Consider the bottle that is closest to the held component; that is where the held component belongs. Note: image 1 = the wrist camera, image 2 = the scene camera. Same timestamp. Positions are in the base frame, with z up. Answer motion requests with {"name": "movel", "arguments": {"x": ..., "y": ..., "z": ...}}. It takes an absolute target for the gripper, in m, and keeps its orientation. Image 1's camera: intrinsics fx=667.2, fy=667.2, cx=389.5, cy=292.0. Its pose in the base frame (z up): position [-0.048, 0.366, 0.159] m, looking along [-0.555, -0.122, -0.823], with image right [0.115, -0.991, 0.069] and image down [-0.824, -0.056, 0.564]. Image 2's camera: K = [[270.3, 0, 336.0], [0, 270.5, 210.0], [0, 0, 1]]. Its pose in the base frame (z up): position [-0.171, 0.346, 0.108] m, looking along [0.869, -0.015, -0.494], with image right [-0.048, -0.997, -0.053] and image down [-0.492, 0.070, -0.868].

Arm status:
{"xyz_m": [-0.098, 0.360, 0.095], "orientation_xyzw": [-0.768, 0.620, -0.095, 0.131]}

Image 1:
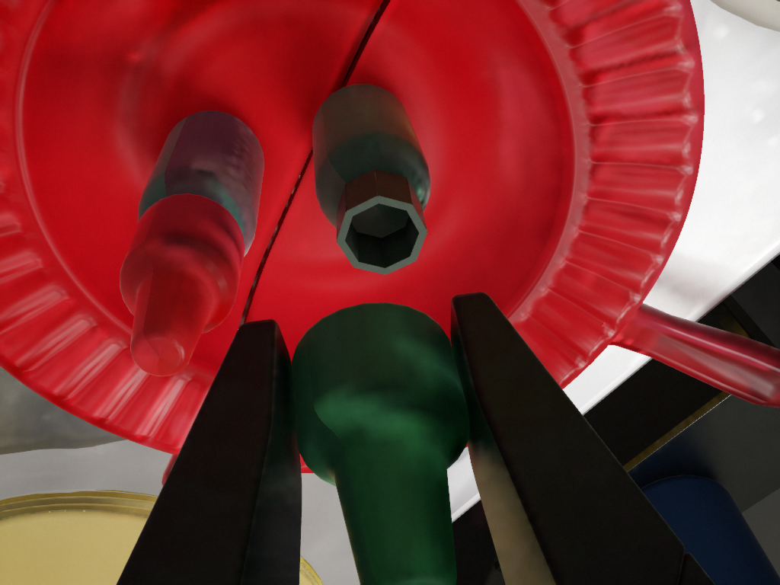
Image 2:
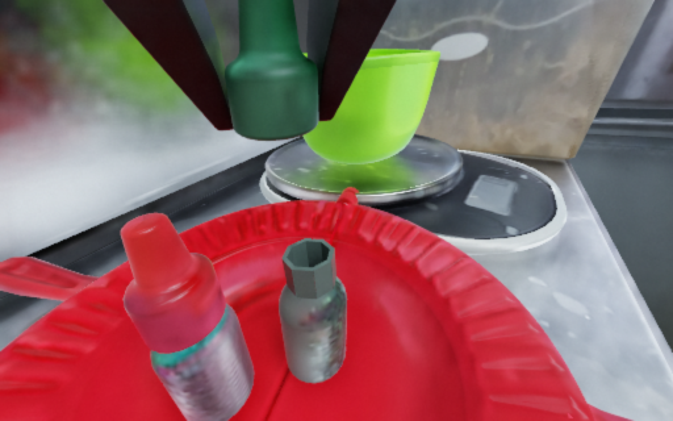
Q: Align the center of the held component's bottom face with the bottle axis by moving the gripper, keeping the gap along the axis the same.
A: {"name": "movel", "arguments": {"x": -0.101, "y": 0.356, "z": 0.095}}
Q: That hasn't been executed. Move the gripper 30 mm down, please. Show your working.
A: Now at [-0.098, 0.360, 0.095]
Move by [0.000, 0.000, -0.030]
x: -0.098 + 0.000 = -0.098
y: 0.360 + 0.000 = 0.360
z: 0.095 - 0.030 = 0.065
So: {"name": "movel", "arguments": {"x": -0.098, "y": 0.360, "z": 0.065}}
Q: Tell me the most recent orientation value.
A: [-0.768, 0.620, -0.095, 0.131]
